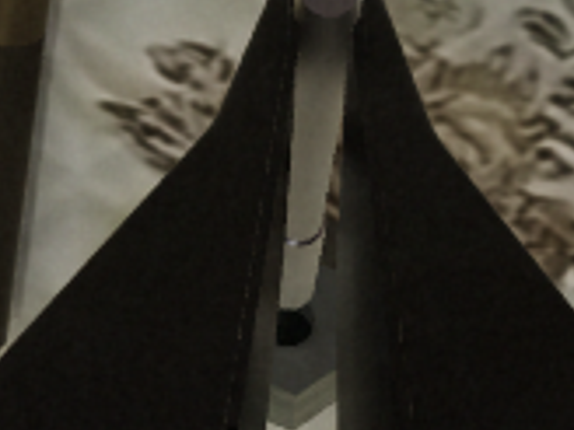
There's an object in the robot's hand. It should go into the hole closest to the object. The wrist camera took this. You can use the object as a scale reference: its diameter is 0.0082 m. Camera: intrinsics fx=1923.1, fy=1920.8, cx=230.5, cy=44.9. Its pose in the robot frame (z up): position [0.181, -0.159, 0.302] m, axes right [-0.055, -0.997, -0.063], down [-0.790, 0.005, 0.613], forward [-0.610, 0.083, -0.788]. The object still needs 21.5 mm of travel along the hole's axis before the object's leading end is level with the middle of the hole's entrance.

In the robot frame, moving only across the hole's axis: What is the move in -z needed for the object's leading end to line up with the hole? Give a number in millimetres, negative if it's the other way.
-0.3
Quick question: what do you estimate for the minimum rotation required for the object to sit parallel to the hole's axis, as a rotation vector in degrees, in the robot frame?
[0, 5, 1]
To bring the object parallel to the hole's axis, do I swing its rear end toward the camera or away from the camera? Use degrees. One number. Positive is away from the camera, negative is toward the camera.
5
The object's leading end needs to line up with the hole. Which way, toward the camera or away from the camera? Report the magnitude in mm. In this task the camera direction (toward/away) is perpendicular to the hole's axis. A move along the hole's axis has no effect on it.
Toward, 0.4 mm
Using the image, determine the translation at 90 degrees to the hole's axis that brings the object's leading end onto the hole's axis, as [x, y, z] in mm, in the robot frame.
[-0.2, 0.2, 0.3]
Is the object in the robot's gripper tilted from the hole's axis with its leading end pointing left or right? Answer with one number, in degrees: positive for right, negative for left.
-1
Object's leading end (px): (290, 285)
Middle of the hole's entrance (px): (287, 319)
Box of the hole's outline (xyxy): [259, 293, 314, 346]
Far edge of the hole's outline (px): (288, 293)
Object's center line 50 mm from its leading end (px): (299, 218)
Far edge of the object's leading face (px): (291, 262)
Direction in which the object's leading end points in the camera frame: [0.00, 0.32, 0.95]
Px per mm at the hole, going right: 5.4
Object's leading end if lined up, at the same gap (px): (289, 287)
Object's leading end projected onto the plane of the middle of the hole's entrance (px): (288, 317)
